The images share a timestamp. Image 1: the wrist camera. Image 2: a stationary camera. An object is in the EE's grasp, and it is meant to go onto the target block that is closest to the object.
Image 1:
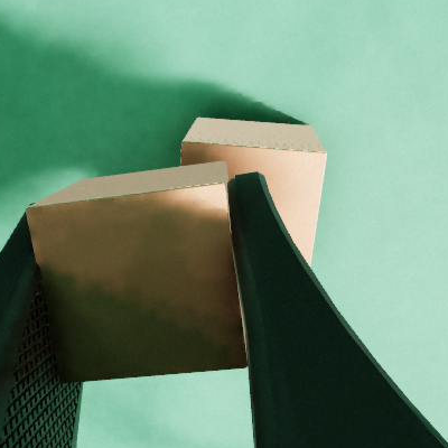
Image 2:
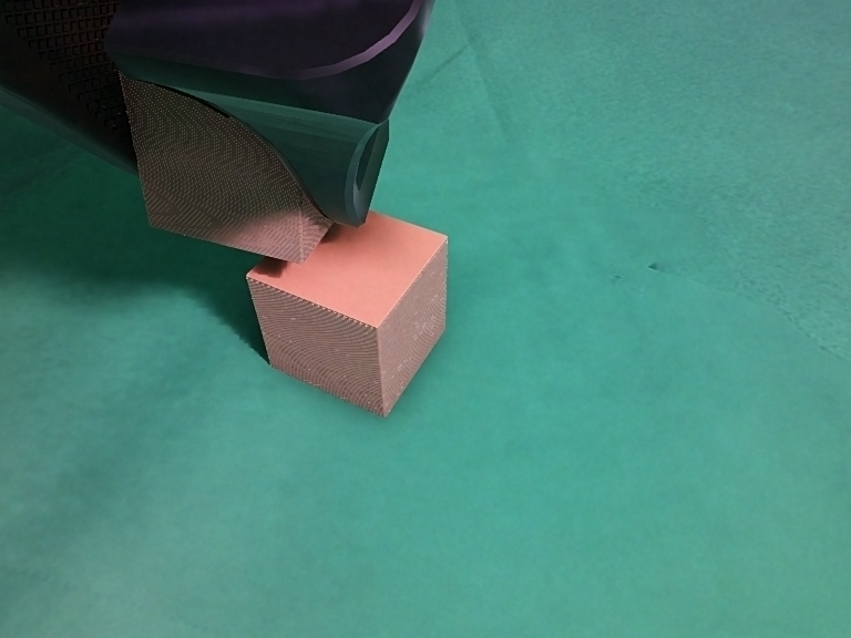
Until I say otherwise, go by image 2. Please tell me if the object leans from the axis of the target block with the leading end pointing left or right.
left
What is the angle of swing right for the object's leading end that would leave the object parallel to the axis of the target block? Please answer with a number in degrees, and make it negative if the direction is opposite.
+7
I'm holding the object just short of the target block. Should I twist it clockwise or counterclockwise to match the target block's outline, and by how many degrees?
Clockwise, 12 degrees.
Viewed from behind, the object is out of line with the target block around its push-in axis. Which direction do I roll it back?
Clockwise
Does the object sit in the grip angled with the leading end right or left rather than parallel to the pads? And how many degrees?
0 degrees
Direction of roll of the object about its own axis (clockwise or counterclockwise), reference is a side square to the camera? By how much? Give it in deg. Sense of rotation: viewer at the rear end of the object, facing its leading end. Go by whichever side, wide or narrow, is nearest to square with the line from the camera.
clockwise, 28 degrees
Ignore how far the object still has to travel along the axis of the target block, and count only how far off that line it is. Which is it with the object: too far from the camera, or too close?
Too far from the camera, 8 mm.
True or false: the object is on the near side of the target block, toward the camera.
False
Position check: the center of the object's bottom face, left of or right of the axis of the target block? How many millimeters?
left, 16 mm
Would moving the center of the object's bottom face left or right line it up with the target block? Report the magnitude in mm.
right, 16 mm
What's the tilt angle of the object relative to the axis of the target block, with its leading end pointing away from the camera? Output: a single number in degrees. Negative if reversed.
-5
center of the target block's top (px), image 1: (246, 212)
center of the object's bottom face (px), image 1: (162, 239)
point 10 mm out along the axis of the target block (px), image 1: (246, 229)
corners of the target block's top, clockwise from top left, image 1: (180, 140), (328, 152), (309, 279), (174, 265)
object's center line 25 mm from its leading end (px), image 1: (142, 279)
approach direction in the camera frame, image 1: [0.13, -0.33, 0.93]
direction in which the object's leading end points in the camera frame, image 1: [0.09, -0.19, 0.98]
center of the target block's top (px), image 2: (349, 254)
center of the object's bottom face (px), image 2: (260, 207)
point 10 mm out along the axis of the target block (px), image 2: (345, 216)
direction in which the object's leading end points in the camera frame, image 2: [-0.10, 0.76, 0.65]
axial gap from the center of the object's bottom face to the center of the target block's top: 9 mm
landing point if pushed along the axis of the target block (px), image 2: (268, 241)
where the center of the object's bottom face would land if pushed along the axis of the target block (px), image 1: (169, 223)
